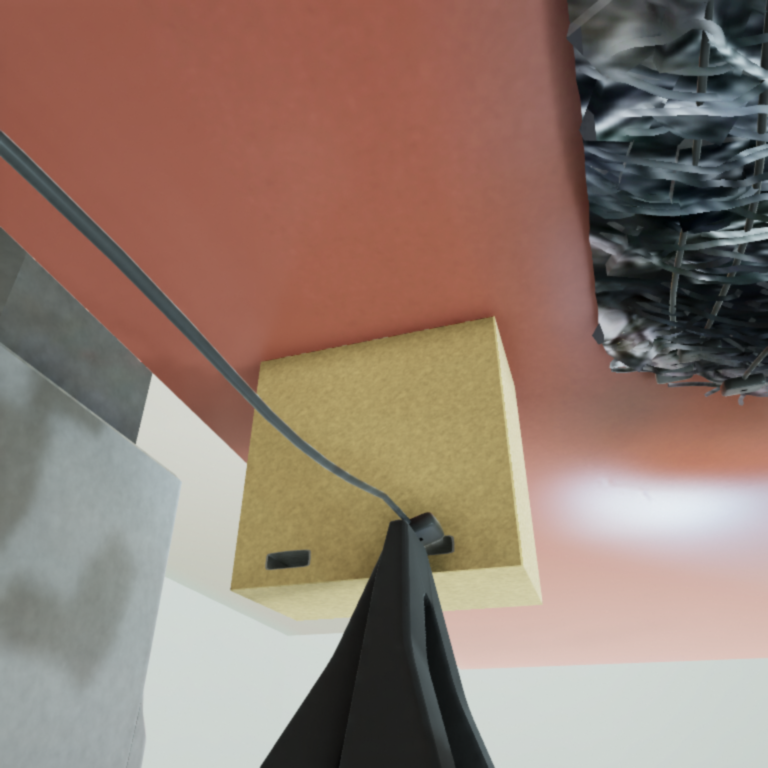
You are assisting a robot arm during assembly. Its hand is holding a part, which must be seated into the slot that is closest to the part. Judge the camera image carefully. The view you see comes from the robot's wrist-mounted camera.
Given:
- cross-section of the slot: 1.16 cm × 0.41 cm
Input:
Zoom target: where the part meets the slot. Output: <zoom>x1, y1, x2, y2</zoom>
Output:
<zoom>360, 450, 480, 570</zoom>
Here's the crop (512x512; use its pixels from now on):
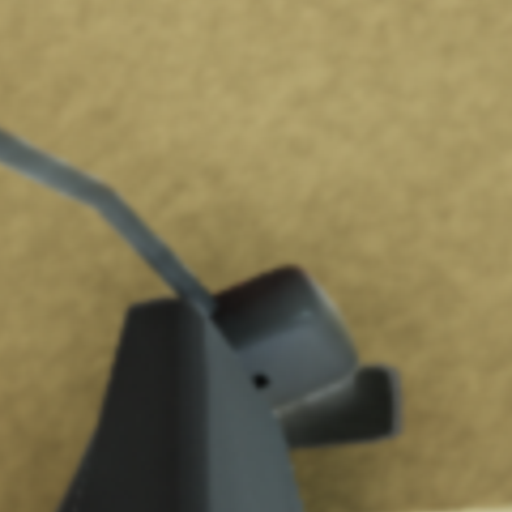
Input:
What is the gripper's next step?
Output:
Twist the part 18° clockwise, as seen from its rear end. Then slide it straight in.
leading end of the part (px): (269,386)
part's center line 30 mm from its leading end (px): (86,193)
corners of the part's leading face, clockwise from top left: (170,397), (350,319), (371,375), (189,453)
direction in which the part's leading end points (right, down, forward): [0.33, 0.50, 0.80]
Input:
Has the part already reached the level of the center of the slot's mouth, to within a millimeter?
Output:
no
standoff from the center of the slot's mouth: 4 mm
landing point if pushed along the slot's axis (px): (289,408)
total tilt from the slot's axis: 1°
